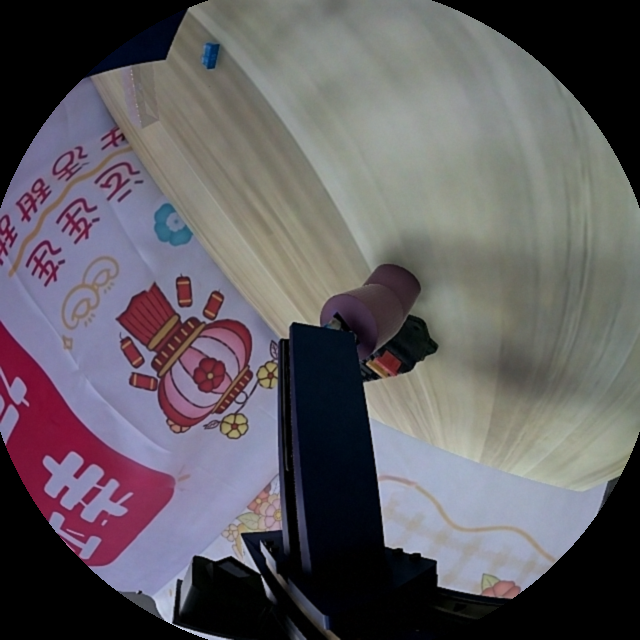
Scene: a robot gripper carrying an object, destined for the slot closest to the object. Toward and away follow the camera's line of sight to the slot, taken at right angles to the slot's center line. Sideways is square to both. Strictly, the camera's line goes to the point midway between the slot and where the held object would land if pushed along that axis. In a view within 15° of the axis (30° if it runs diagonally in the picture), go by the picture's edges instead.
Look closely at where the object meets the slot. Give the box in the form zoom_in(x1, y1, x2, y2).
zoom_in(310, 290, 410, 390)
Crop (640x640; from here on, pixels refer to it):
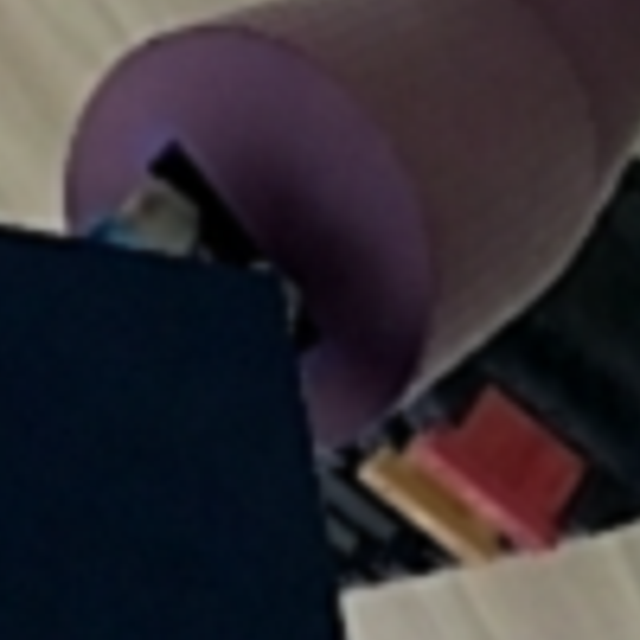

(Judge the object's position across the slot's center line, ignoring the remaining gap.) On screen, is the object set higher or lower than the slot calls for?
higher

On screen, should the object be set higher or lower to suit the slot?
lower

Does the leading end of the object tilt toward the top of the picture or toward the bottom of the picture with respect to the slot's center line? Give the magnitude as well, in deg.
up, 22 degrees

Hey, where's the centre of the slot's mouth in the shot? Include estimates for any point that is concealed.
[232, 250]

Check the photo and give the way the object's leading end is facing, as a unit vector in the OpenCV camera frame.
[0.46, -0.61, 0.65]

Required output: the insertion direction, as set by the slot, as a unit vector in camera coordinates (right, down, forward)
[0.65, -0.28, 0.71]

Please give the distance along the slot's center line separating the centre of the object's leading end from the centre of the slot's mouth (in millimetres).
2.4 mm

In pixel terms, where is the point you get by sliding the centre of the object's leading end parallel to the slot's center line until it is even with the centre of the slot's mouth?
[247, 225]

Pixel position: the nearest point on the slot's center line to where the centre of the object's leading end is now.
[213, 260]
